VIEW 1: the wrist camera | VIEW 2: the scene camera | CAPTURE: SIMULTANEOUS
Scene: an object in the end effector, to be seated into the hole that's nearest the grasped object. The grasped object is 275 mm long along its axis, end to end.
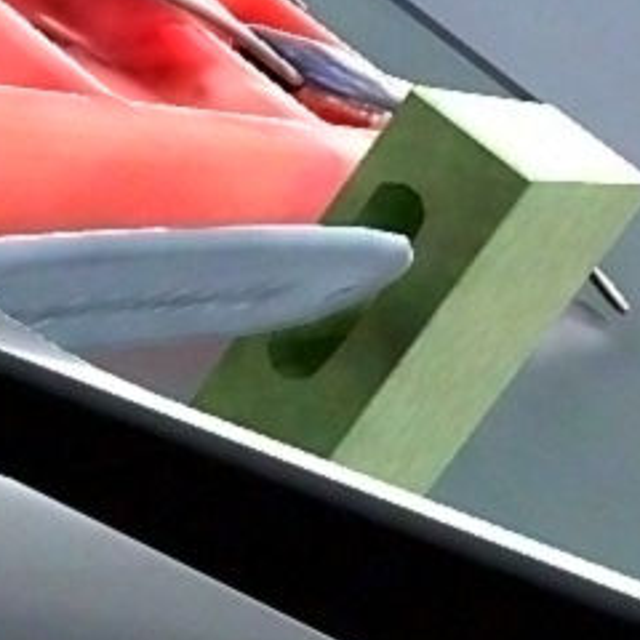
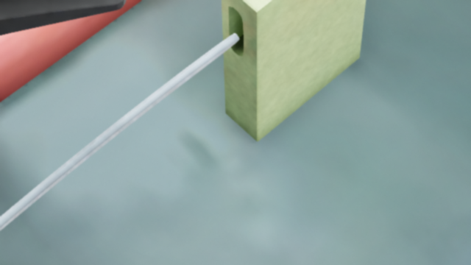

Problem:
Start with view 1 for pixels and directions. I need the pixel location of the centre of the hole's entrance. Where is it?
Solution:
(346, 284)

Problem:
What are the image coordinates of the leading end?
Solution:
(369, 283)

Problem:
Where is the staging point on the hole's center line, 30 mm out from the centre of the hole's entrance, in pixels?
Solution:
(230, 293)

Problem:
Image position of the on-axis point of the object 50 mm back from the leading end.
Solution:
(163, 292)

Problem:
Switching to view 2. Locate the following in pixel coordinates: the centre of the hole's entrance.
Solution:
(236, 32)

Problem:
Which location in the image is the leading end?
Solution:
(236, 37)

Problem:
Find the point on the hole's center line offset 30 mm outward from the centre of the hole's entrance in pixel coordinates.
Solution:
(166, 87)

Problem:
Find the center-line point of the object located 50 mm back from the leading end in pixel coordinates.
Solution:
(116, 129)

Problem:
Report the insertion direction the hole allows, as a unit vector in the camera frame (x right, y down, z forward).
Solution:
[0.73, -0.59, 0.34]

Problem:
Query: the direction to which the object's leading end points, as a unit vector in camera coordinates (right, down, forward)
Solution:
[0.73, -0.59, 0.35]

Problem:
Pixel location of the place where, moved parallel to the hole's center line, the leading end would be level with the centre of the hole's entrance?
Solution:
(241, 33)

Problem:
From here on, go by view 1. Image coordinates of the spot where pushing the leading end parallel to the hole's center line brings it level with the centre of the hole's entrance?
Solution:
(376, 282)

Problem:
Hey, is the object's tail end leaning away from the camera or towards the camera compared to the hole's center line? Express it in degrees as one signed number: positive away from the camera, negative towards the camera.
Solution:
0

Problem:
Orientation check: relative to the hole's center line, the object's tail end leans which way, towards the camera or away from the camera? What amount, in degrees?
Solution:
0°

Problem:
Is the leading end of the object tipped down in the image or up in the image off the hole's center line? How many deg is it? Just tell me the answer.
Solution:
Down, 1°

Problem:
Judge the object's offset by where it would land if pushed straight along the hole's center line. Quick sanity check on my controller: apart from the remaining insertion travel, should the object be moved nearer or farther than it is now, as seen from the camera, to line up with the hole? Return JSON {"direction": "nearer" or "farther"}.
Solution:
{"direction": "farther"}

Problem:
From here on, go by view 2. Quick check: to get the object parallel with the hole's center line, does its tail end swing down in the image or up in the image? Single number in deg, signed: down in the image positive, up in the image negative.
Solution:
0
